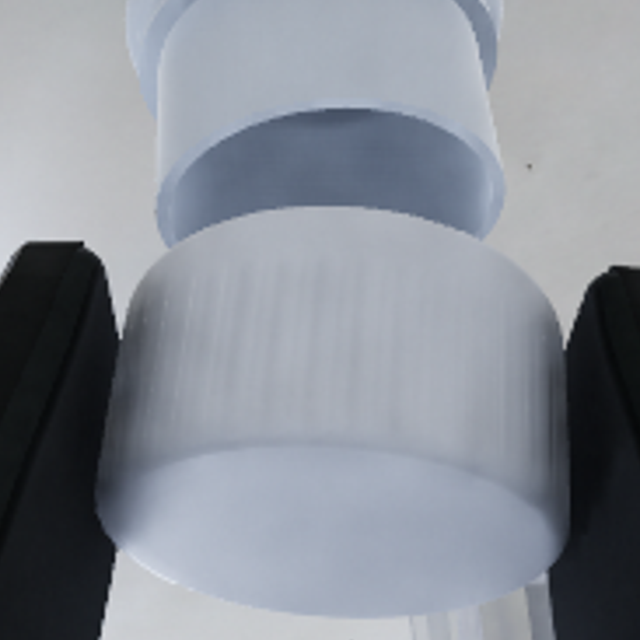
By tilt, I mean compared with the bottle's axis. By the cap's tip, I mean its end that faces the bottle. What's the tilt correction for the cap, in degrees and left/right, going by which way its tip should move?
8° left

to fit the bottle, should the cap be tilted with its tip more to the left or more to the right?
left

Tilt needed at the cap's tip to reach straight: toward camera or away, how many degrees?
Toward, 5°

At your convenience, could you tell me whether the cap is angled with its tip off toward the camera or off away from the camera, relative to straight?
Away

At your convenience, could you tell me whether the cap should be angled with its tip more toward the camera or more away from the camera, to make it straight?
Toward
